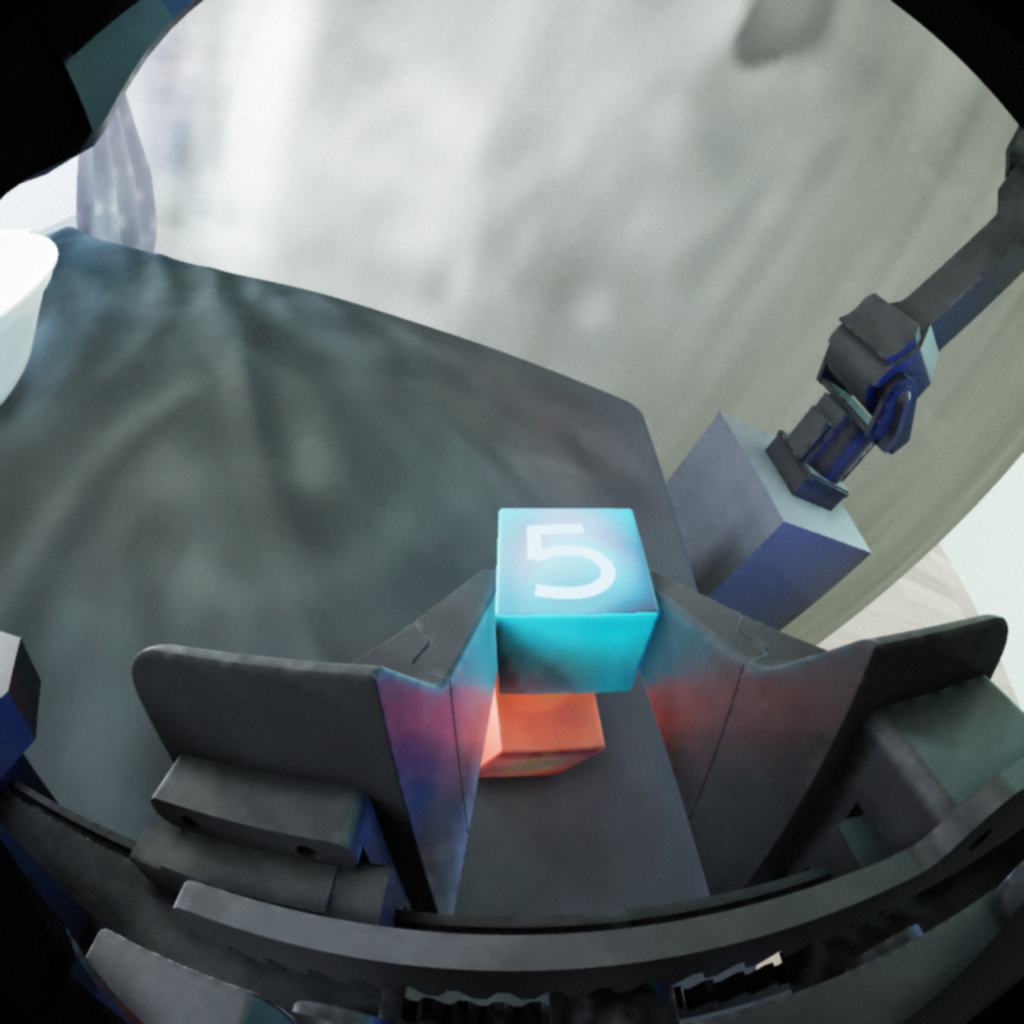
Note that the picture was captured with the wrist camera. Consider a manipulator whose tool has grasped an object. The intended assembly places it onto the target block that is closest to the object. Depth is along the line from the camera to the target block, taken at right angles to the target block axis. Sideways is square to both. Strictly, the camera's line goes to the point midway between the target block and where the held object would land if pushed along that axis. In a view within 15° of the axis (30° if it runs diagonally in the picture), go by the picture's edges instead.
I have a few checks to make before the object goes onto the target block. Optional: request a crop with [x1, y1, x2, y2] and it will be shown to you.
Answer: [390, 530, 690, 830]
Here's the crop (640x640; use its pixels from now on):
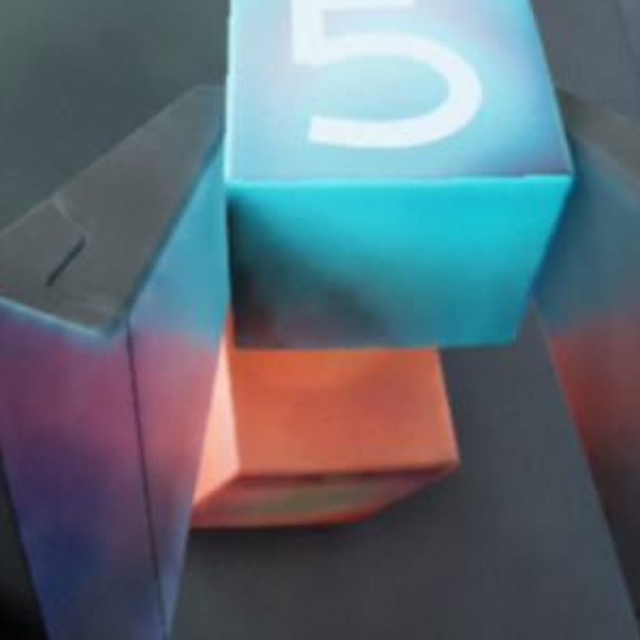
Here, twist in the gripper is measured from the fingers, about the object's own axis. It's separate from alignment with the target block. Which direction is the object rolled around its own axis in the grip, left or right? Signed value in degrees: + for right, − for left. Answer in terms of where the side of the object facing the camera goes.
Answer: 0
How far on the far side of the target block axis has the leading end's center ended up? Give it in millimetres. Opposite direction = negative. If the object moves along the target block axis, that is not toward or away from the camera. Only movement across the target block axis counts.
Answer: +3.5
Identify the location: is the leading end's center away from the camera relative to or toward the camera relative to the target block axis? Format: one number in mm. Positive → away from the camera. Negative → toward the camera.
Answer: +3.5
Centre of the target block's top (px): x=337, y=357
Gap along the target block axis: 16.3 mm
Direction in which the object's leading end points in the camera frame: [0.00, 0.76, 0.65]
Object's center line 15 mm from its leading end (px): x=377, y=154
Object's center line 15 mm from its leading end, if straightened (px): x=429, y=168
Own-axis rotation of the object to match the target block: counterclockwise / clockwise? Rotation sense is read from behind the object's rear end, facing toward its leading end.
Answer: Counterclockwise
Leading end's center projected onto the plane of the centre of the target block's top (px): x=309, y=296
